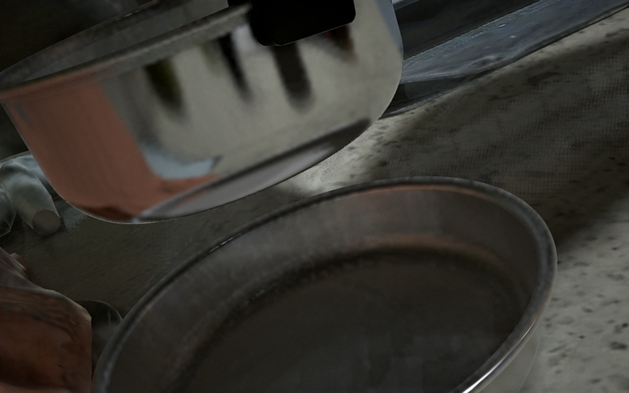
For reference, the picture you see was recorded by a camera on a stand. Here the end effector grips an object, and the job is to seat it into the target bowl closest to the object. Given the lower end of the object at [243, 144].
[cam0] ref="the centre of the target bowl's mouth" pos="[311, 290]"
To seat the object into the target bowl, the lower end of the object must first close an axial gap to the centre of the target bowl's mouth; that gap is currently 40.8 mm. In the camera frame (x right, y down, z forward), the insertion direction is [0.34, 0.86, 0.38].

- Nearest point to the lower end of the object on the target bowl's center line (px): [258, 163]
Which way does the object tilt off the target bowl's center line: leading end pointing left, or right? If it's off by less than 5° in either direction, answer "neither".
neither
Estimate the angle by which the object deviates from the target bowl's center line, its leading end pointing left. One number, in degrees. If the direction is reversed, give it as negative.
0
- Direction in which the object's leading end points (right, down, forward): [0.34, 0.86, 0.37]
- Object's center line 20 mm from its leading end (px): [216, 80]
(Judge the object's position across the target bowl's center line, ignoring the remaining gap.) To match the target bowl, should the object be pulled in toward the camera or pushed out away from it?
Pulled in
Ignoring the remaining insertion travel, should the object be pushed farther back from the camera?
No.
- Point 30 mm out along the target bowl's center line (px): [273, 199]
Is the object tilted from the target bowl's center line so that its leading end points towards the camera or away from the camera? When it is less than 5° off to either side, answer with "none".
none
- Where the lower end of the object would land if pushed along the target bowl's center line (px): [292, 261]
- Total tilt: 1°
